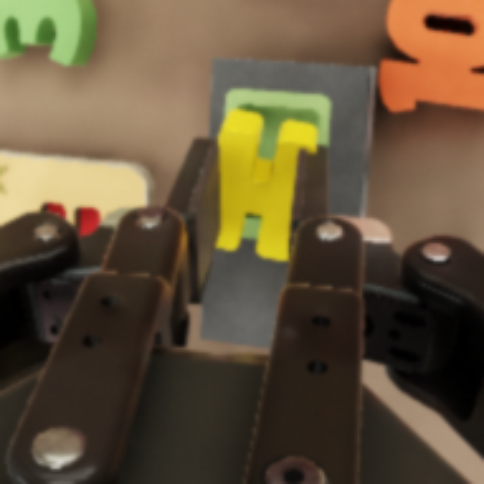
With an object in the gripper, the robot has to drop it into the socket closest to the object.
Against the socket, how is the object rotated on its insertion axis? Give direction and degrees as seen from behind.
Clockwise 9°
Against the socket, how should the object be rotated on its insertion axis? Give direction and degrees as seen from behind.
Anticlockwise 9°
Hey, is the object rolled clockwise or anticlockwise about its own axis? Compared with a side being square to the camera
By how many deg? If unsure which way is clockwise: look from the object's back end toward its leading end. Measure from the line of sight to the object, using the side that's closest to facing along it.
2° anticlockwise
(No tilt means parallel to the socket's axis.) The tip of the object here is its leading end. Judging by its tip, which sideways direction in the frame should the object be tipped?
Right
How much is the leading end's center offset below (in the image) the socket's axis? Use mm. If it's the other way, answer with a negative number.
-0.5
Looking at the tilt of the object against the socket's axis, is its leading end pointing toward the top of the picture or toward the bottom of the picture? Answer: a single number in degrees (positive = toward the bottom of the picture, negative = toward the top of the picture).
-18
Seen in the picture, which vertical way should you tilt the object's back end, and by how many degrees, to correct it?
Up, 18°
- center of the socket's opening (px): (273, 167)
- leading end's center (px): (262, 174)
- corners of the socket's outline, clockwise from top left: (235, 103), (319, 110), (311, 230), (229, 222)
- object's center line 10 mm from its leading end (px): (258, 193)
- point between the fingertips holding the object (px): (261, 180)
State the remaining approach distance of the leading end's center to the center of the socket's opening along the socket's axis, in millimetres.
Can't tell exactly from nearly end-on: probably 0 to 19 mm. A side view would settle it.
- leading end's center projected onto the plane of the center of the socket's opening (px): (274, 165)
